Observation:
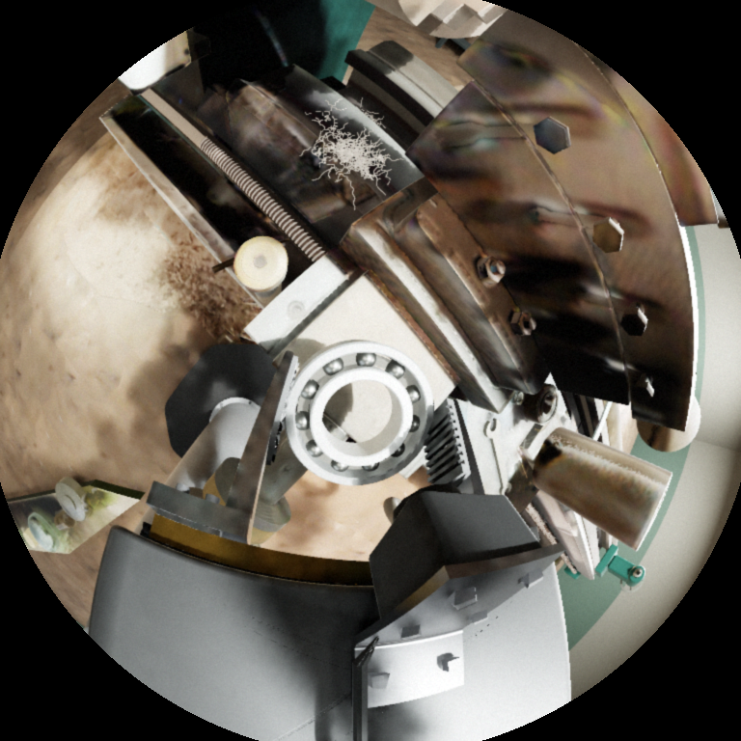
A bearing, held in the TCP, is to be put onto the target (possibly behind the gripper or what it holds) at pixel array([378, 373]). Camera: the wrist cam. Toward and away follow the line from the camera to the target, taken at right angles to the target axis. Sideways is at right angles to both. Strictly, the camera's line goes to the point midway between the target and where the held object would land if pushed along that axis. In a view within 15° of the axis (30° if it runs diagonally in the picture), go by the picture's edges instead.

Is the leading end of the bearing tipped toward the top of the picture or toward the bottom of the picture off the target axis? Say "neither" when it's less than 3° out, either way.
up
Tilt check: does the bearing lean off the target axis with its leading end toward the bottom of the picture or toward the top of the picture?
up
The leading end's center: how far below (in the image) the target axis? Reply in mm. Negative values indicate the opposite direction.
25.1
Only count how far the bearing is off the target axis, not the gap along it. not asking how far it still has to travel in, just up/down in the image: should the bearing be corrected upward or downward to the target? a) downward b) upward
b
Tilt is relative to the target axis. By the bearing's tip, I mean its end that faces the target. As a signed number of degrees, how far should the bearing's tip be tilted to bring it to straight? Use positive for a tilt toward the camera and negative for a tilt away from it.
+3°
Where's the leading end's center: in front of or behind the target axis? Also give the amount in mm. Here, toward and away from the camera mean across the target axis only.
in front, 22.1 mm
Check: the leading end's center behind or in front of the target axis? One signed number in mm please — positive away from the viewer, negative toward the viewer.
-22.1
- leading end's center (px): [356, 409]
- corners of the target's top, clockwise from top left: [270, 363], [370, 267], [461, 380], [385, 467]
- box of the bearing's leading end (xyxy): [286, 339, 420, 469]
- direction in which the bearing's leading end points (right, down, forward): [-0.23, -0.17, 0.96]
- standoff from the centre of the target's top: 53.9 mm
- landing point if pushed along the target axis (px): [335, 389]
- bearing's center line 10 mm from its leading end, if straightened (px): [362, 414]
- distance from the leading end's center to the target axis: 33.4 mm
